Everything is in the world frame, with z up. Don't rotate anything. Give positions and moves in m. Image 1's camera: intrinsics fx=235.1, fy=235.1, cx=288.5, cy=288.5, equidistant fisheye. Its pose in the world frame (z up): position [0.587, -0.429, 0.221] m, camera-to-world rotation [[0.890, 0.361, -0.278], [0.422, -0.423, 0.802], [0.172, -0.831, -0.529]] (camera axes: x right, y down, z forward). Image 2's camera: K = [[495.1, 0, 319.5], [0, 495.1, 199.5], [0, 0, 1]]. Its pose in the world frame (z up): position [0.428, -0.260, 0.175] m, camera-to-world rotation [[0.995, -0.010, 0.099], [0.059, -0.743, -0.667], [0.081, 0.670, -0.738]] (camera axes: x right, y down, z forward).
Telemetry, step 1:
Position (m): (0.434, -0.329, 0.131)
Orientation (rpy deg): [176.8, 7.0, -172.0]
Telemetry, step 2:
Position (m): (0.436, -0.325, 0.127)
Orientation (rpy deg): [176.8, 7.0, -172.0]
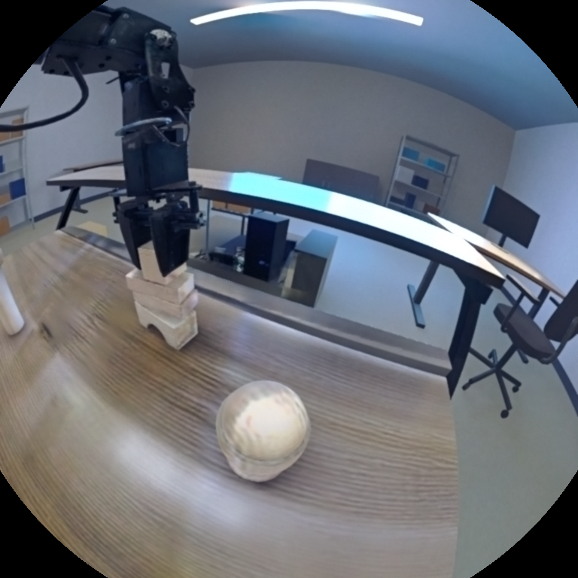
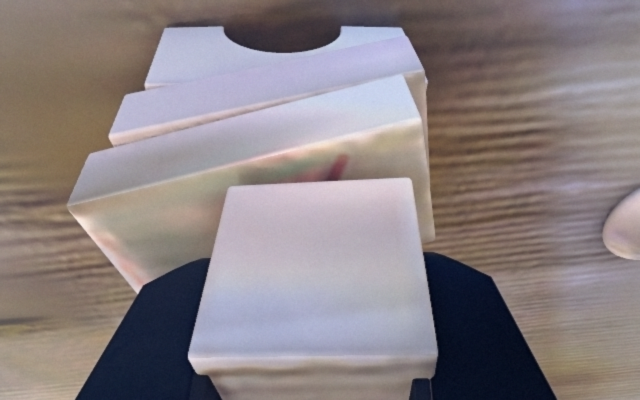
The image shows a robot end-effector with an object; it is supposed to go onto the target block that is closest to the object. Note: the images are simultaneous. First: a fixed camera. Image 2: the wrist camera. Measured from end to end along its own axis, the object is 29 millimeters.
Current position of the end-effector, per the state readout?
(0.436, -0.325, 0.127)
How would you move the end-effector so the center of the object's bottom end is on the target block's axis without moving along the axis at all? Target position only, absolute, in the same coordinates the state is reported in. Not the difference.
(0.426, -0.326, 0.127)
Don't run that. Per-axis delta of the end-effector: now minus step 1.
(0.002, 0.004, -0.004)
